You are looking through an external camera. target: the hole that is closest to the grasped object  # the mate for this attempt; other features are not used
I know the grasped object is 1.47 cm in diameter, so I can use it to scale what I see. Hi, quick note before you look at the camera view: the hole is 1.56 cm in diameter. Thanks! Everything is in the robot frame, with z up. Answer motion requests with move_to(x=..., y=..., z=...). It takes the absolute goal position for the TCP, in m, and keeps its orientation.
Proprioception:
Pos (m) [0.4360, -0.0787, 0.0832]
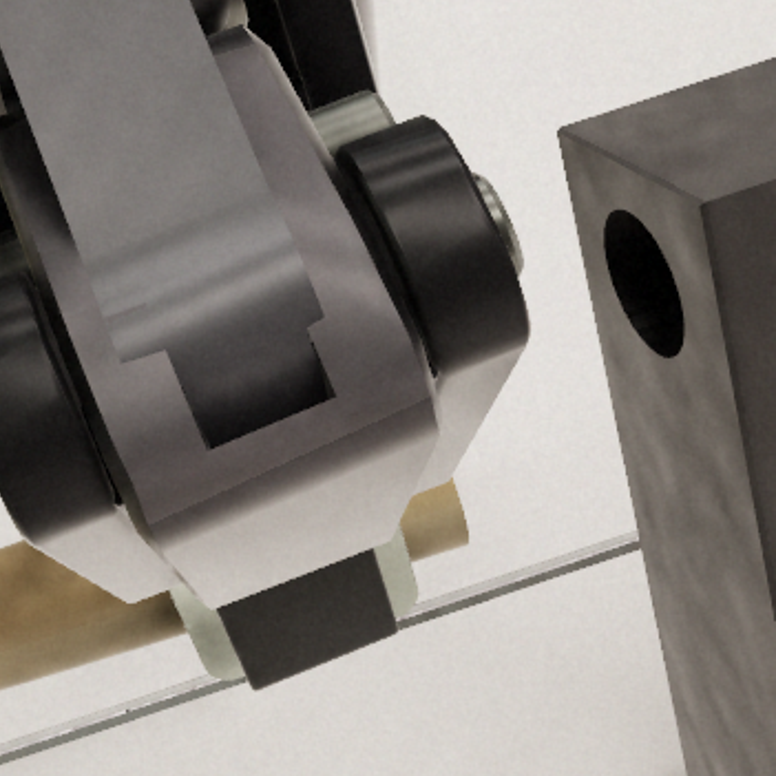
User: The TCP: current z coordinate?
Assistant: 0.0832
